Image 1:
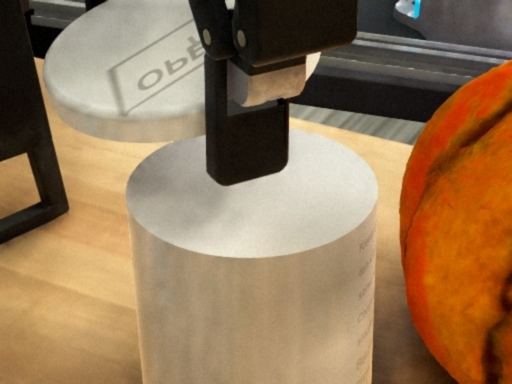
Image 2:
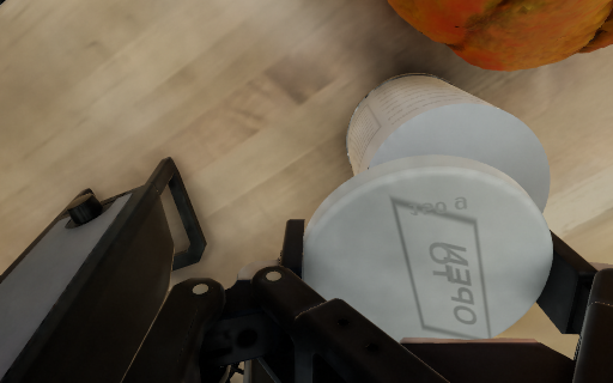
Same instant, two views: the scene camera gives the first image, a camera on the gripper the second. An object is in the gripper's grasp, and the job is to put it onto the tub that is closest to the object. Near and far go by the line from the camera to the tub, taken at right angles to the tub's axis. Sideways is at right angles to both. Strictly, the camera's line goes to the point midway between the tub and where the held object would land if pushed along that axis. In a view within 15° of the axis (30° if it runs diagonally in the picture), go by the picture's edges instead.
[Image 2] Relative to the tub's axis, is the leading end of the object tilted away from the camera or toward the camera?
toward
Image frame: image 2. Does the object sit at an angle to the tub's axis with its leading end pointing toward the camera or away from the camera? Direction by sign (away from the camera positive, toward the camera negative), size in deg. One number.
-8
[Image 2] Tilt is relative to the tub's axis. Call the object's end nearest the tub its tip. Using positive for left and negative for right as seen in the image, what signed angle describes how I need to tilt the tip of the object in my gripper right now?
5°
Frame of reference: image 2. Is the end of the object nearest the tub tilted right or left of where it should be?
right
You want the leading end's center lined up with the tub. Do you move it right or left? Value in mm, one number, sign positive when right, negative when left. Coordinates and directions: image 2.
23
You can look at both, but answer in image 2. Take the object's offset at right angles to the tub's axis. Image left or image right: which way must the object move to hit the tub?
Image right
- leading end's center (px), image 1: [184, 64]
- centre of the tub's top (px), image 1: [251, 185]
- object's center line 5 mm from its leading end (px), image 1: [180, 49]
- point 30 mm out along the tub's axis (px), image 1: [249, 93]
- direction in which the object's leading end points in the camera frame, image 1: [0.16, 0.80, 0.58]
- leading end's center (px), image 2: [418, 260]
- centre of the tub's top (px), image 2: [454, 195]
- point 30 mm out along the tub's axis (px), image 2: [481, 230]
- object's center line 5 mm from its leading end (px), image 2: [421, 270]
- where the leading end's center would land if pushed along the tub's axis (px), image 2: [400, 218]
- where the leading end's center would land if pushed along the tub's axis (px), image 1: [189, 163]
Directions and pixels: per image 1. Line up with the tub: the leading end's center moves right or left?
right
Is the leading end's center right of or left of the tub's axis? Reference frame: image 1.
left
